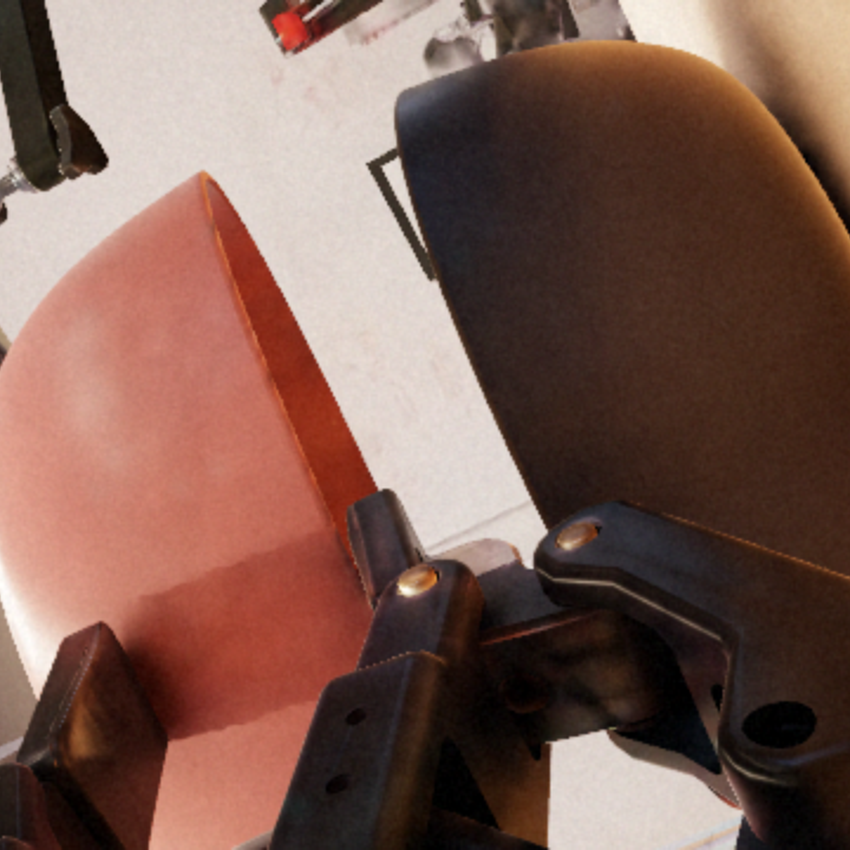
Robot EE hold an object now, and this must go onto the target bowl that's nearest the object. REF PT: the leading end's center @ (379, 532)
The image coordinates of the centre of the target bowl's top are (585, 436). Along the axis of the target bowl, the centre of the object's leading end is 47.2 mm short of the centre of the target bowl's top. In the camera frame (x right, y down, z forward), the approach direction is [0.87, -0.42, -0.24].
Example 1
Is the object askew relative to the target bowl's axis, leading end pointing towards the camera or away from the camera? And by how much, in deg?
away, 15.8°
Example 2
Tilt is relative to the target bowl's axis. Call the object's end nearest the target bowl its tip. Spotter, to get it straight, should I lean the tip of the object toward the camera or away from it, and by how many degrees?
Toward the camera, 15.8°
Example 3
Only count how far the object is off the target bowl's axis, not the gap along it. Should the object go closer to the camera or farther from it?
Farther
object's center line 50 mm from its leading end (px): (170, 627)
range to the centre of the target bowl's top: 26.4 cm
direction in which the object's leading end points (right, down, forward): [0.91, -0.41, 0.03]
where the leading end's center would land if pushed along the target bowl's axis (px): (572, 441)
